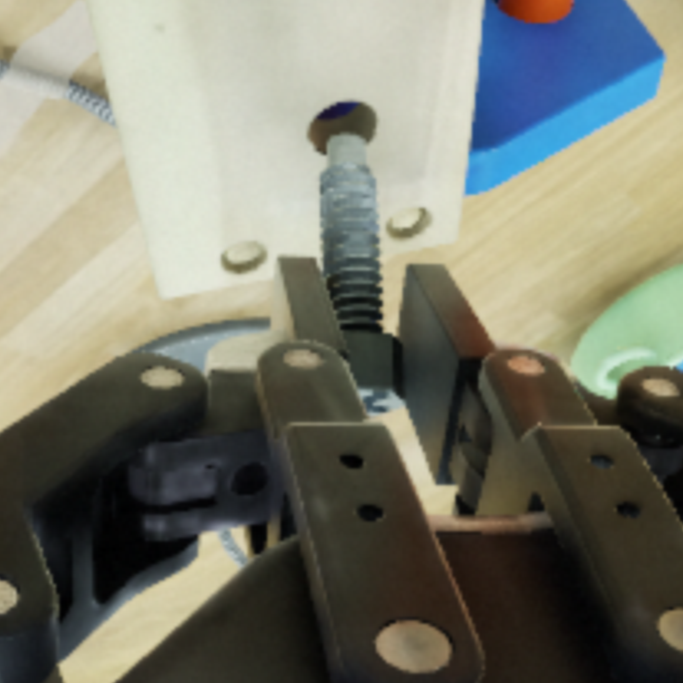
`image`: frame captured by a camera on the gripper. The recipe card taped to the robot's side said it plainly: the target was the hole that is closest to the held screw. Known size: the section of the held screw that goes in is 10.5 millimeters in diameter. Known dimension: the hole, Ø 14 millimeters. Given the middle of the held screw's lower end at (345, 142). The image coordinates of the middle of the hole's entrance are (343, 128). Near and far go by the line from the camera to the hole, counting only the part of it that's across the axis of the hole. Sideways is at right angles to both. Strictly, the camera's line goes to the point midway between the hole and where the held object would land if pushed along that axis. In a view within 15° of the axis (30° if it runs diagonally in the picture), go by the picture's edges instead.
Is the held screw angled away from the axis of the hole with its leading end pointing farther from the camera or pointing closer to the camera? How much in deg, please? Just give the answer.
Closer, 11°

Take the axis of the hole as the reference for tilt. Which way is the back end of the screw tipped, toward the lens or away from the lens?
Away from the lens

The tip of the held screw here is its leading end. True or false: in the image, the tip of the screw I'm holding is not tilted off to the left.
True

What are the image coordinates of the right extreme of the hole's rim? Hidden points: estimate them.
(377, 116)

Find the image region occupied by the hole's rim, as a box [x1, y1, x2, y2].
[309, 101, 378, 154]

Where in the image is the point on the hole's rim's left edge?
(310, 141)

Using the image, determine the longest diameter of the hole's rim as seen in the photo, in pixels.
72 px

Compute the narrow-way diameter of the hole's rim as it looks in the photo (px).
50 px

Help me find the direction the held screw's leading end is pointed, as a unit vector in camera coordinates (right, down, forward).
[0.06, -0.91, 0.40]

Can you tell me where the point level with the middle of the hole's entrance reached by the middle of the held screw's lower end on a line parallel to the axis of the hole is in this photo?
(341, 129)

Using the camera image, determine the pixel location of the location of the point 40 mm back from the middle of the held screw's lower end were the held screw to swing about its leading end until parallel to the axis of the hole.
(405, 308)
